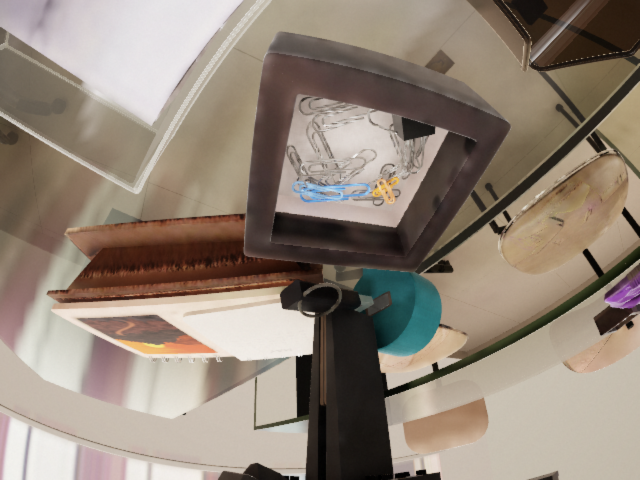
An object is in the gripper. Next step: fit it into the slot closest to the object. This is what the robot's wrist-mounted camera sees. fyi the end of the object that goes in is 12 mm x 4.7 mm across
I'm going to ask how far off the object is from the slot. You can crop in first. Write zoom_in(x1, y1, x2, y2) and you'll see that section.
zoom_in(290, 230, 410, 350)
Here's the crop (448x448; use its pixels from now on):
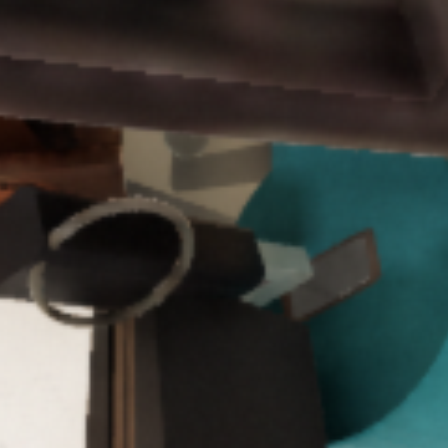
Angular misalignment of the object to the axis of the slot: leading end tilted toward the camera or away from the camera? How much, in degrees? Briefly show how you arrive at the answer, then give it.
Leading end at [277, 280]
30 mm back along its center line: [116, 259]
If it were straight, that would be at [106, 213]
The difference has a component of 21.3 px toward the camera
At about 4.73 px/mm, that's 21.3 / 4.73 = 4.5 mm
Its tail end leans asin(4.5 / 30) = 9° that way, so its leading end points away from the camera
=> Away, 9 degrees
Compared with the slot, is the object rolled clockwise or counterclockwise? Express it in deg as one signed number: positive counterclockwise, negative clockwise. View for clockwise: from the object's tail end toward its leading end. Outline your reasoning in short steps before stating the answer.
Across its leading end, its midline runs from [272, 265] to [281, 295]
Matched to the slot, that would run from [273, 265] to [281, 295]
So it's rolled about 2° counterclockwise
=> 2
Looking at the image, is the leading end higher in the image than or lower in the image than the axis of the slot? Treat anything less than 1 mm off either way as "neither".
Lower
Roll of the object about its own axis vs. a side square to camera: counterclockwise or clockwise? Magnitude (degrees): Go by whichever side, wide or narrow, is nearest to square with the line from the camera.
Counterclockwise, 31 degrees
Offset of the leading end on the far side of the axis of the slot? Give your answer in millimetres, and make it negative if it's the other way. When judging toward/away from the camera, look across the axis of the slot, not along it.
2.9
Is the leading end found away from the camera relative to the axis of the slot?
Yes
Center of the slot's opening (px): [328, 278]
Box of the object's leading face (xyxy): [241, 246, 314, 313]
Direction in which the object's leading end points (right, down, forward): [0.73, 0.23, 0.64]
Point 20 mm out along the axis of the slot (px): [225, 237]
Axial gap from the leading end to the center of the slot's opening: 6.2 mm
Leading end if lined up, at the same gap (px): [298, 266]
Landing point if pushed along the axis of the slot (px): [307, 291]
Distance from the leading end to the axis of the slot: 4.0 mm
